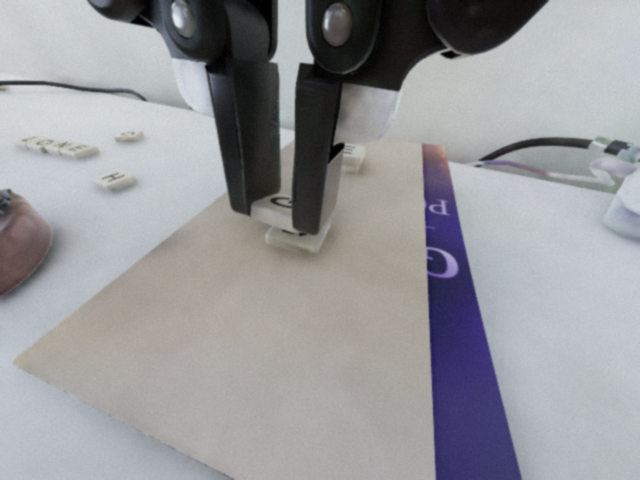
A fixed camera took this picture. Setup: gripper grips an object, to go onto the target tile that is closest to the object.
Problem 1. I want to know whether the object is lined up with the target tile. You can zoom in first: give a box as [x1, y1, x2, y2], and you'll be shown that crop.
[190, 160, 360, 330]
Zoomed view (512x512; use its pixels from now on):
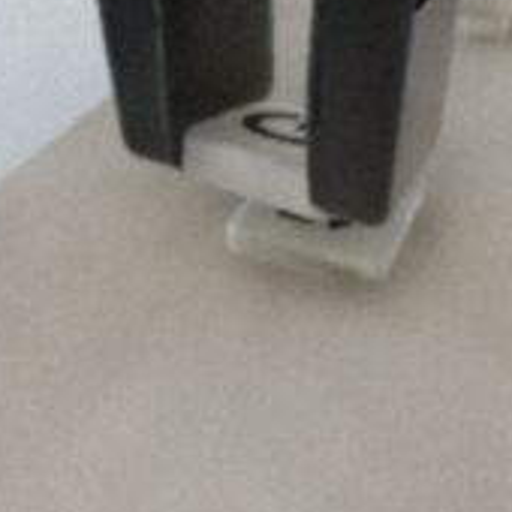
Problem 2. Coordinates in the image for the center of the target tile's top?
(330,196)
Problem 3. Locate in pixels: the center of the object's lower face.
(288,172)
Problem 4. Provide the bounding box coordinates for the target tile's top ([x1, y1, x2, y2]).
[219, 138, 428, 269]
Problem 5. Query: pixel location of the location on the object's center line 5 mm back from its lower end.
(293,130)
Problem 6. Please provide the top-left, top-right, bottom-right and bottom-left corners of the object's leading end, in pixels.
(161,167), (267,134), (400,177), (318,224)
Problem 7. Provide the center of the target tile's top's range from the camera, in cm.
8.3 cm
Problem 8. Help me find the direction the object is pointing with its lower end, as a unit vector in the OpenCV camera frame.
[-0.17, 0.90, 0.41]
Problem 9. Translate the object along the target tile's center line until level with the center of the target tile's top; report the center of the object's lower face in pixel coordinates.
(292,212)
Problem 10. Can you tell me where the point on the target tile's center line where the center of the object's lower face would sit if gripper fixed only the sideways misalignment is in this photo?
(329,157)
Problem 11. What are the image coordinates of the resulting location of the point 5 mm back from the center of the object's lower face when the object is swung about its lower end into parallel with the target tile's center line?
(286,135)
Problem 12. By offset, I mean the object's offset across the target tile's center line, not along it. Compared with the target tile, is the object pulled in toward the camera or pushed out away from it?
Pulled in
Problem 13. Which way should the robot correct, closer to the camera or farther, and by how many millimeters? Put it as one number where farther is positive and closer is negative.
+2.7 mm
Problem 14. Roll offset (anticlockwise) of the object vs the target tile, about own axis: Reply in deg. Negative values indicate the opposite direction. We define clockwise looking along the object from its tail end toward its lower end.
-8
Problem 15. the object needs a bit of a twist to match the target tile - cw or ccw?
ccw
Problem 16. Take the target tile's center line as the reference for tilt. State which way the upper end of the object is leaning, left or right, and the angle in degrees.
Right, 9 degrees
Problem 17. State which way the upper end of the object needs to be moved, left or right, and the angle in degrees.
Left, 9 degrees
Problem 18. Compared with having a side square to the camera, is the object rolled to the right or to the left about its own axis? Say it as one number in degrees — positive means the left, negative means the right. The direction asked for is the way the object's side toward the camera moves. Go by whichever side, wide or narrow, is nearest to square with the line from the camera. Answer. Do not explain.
+31
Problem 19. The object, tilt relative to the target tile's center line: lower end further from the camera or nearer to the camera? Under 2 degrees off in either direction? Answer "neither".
nearer
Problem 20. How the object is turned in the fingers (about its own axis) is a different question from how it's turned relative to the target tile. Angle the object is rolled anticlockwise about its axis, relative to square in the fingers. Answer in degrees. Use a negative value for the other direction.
-8
